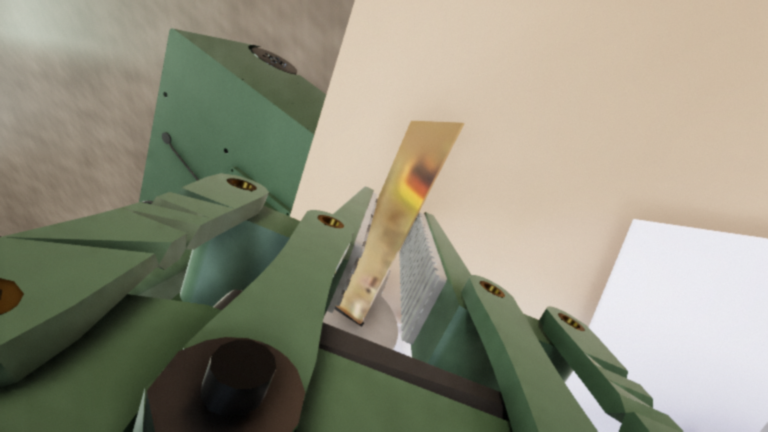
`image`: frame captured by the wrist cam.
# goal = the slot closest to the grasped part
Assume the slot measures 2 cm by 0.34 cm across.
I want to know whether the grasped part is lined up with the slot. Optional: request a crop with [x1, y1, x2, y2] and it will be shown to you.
[260, 180, 440, 360]
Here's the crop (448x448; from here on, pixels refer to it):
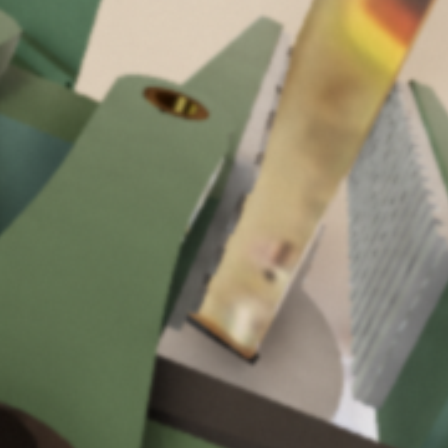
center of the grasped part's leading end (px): (217, 332)
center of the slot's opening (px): (217, 335)
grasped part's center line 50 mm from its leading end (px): (306, 138)
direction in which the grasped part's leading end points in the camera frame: [-0.38, 0.85, 0.36]
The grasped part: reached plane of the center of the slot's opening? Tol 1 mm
yes
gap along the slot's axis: 0.7 mm
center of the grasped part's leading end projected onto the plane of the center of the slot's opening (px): (216, 334)
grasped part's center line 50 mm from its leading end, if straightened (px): (305, 152)
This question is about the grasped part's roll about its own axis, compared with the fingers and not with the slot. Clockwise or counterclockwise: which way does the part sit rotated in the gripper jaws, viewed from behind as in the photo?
Clockwise
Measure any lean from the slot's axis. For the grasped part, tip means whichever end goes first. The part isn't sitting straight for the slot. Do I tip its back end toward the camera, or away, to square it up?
Toward
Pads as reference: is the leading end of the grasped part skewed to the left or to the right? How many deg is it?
0°
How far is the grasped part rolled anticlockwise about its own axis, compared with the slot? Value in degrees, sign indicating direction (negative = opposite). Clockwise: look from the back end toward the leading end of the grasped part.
-11
